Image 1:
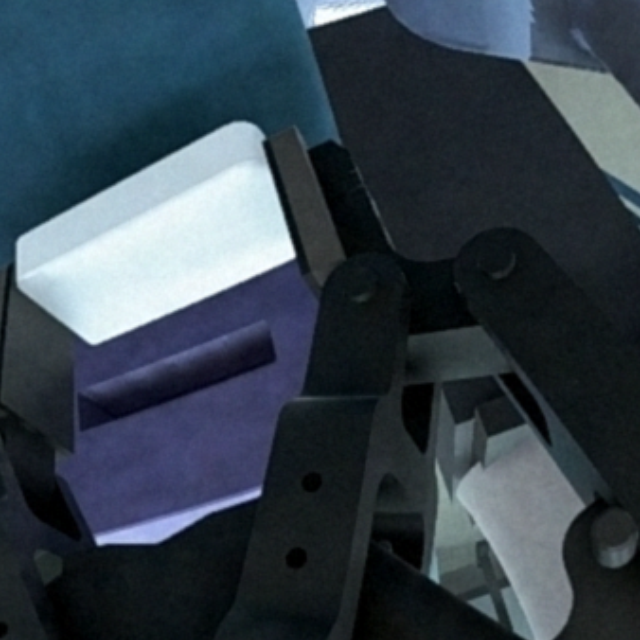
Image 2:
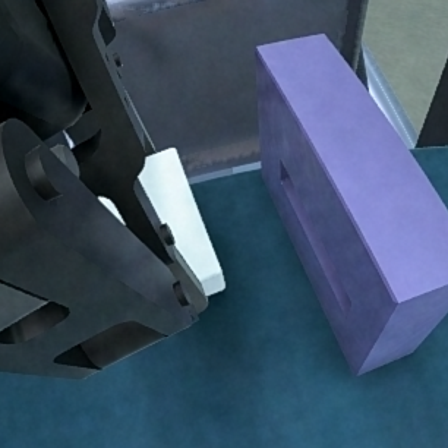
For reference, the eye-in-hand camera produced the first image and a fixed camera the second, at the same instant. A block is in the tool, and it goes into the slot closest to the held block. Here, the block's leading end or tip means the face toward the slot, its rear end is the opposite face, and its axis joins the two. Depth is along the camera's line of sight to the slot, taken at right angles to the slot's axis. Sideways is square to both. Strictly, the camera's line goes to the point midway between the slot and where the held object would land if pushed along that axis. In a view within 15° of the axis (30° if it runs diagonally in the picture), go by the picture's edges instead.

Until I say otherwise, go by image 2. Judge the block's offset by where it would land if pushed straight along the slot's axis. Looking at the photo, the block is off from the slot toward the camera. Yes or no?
No
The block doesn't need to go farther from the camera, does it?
No, it doesn't.
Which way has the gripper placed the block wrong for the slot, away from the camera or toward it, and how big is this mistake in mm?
Away from the camera, 14.3 mm.
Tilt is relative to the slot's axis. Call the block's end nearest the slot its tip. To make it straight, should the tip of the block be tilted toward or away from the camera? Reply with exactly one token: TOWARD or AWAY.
TOWARD
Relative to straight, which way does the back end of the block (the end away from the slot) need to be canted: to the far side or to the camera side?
Far side
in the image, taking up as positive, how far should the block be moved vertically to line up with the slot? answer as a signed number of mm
-19.0 mm
